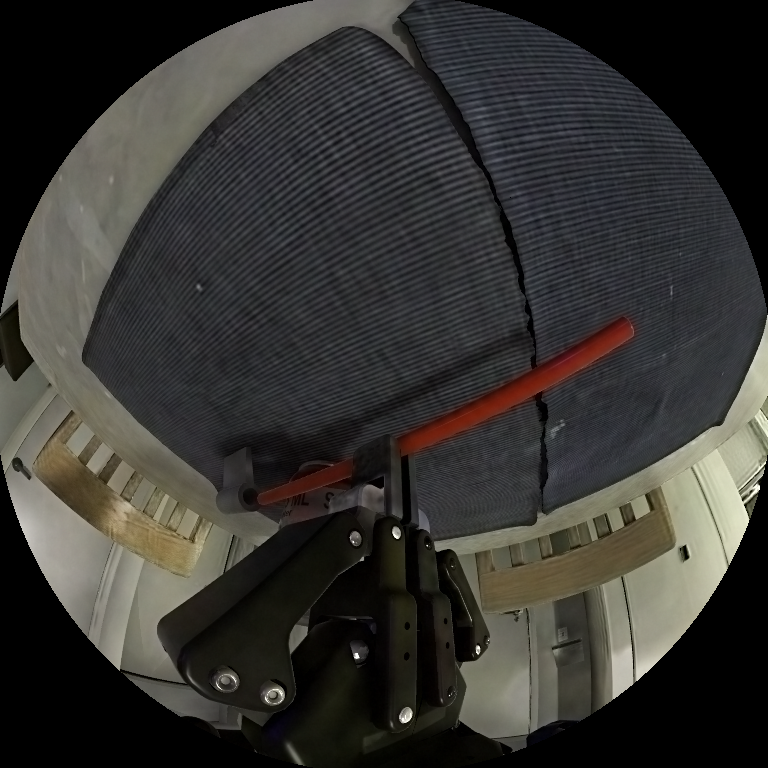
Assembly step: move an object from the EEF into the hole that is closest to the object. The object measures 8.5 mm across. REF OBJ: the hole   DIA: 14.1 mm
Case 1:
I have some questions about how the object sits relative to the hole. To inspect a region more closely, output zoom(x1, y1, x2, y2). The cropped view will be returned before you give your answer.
zoom(210, 450, 310, 550)
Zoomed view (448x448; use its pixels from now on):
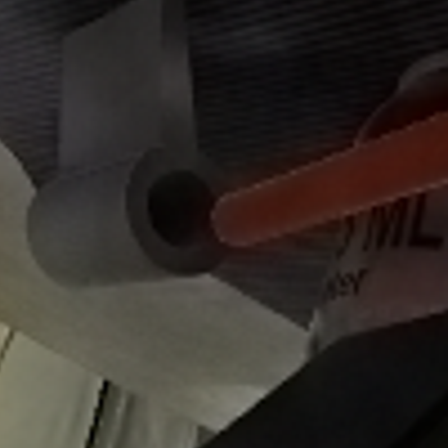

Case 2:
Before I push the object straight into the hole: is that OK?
Not yet. Tilt the object's tail end 2.9° toward the bottom of the picture and 2.9° further from the camera, pivoting on its leading end. Shift the object 3.8 mm toward the top of the picture. Then guide it straight in.

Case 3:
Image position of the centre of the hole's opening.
x=183, y=209

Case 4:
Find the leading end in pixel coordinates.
x=234, y=221

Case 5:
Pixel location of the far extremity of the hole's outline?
x=216, y=202

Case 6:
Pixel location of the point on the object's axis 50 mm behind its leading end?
x=413, y=159

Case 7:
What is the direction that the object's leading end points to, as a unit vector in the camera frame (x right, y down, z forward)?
[-0.78, 0.46, 0.43]

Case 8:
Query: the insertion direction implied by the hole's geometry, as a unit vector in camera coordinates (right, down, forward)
[-0.82, 0.41, 0.40]

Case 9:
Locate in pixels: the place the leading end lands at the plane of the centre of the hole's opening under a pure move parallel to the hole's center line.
x=185, y=231
